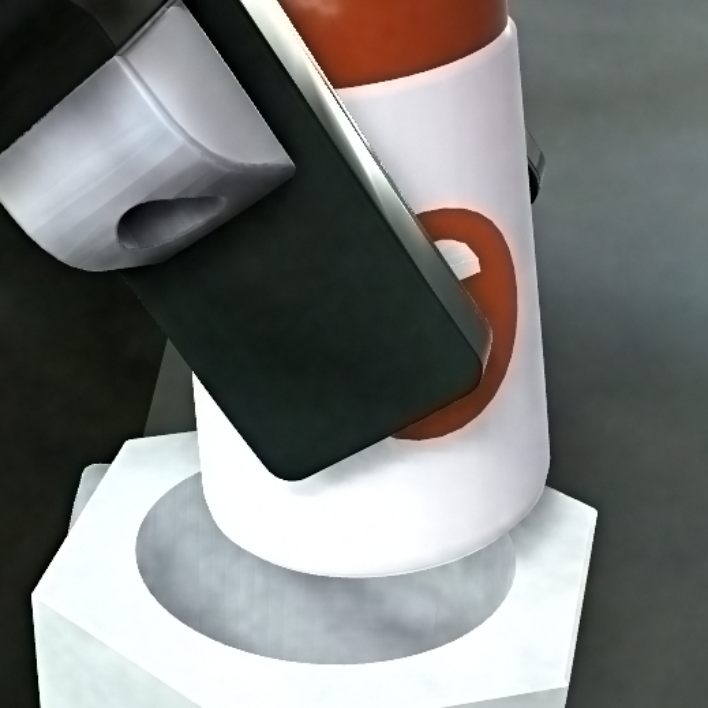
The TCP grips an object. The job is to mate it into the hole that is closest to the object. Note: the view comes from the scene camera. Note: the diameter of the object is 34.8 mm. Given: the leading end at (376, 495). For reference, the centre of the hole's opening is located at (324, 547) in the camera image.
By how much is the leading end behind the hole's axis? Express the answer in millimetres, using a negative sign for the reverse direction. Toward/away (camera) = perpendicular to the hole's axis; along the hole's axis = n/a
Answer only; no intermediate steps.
+1
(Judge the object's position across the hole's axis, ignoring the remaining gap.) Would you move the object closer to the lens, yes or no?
Yes
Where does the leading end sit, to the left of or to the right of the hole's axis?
right
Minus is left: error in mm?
5 mm
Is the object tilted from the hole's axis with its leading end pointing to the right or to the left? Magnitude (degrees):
right, 8.1°
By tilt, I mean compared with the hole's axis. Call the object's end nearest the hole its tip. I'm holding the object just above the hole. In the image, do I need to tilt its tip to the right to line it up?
No
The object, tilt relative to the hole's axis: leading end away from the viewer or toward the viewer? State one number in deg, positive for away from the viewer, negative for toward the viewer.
-1.3
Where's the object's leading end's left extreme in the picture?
(215, 505)
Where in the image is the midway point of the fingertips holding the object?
(429, 322)
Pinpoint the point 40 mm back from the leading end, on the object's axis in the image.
(343, 101)
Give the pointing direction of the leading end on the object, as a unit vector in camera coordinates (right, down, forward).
[0.14, 0.79, 0.60]
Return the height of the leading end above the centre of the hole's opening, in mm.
6 mm
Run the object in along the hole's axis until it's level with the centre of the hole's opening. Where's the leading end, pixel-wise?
(371, 546)
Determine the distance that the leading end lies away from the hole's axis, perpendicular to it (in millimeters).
5 mm
